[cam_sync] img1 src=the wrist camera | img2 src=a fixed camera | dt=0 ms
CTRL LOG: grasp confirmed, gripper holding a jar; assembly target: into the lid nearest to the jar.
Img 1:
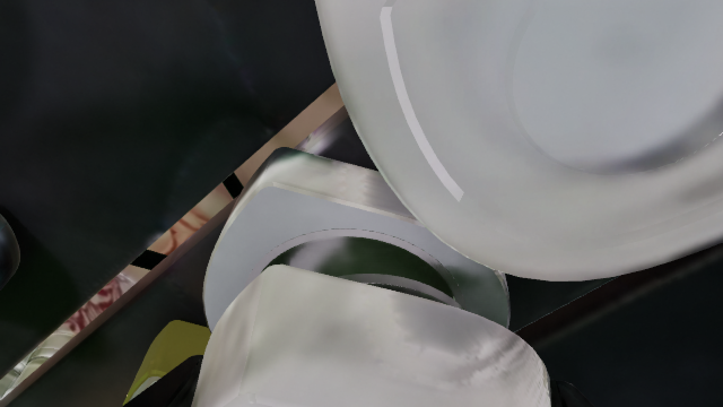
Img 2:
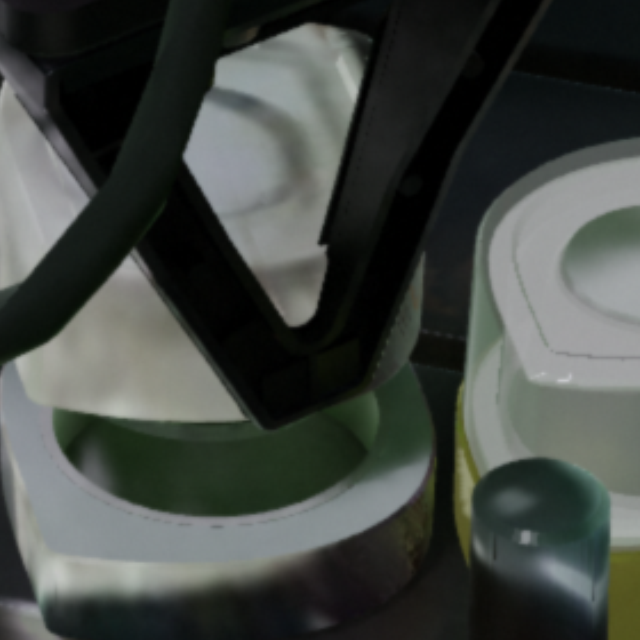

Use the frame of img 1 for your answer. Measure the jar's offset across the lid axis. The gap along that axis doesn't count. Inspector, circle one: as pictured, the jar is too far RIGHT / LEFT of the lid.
Right

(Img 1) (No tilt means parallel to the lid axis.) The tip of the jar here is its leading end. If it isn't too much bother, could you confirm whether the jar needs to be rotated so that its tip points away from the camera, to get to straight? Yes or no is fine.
Yes

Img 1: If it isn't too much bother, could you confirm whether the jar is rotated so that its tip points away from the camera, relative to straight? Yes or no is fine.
No
